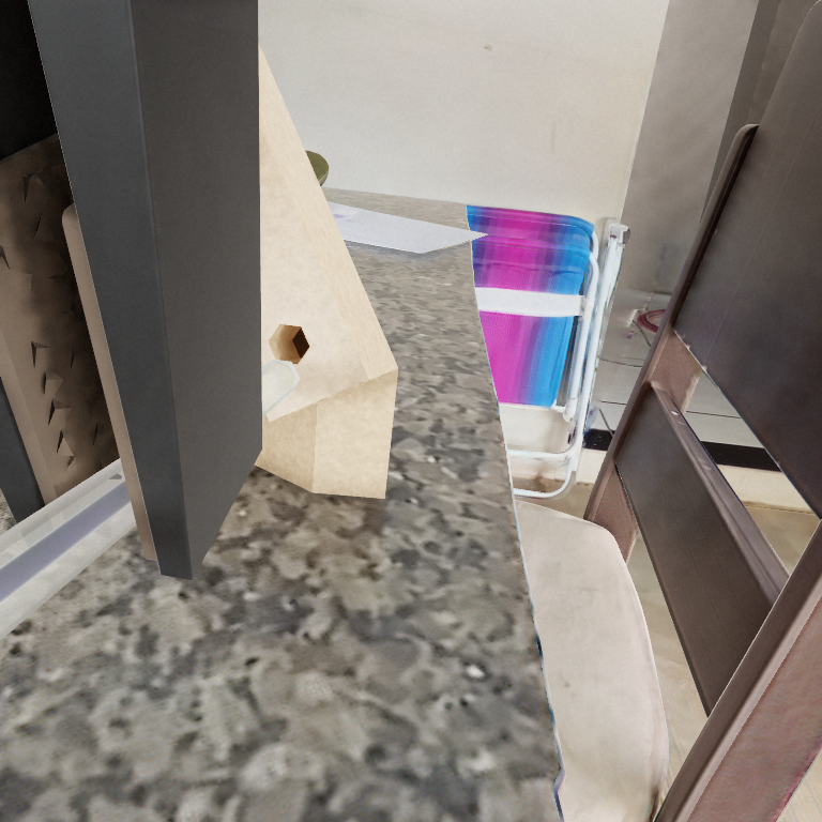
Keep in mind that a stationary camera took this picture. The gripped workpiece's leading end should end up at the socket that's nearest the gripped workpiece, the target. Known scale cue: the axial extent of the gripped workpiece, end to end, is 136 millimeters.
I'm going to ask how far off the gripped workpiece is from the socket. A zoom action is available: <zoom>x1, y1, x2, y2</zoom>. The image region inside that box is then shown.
<zoom>200, 290, 380, 470</zoom>
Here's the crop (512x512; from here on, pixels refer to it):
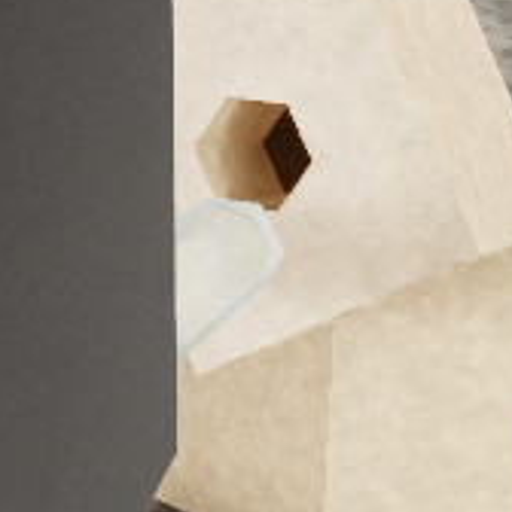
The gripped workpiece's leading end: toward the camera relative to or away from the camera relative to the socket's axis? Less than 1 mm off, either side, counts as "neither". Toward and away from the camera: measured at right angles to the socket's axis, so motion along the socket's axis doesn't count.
away
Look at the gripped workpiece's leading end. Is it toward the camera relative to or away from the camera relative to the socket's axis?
away
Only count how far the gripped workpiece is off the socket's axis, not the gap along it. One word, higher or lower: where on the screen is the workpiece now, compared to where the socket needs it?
lower
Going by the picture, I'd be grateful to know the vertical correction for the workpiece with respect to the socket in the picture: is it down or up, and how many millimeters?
Up, 6.5 mm
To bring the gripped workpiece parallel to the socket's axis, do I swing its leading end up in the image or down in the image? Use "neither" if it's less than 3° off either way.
down
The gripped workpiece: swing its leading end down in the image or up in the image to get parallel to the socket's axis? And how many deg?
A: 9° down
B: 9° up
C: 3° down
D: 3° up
A
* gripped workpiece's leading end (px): (234, 245)
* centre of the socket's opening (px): (252, 154)
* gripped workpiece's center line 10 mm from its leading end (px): (190, 278)
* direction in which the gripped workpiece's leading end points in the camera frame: [0.13, -0.28, 0.95]
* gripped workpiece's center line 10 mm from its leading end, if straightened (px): (190, 255)
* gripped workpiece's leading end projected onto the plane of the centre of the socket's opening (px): (242, 243)
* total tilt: 9°
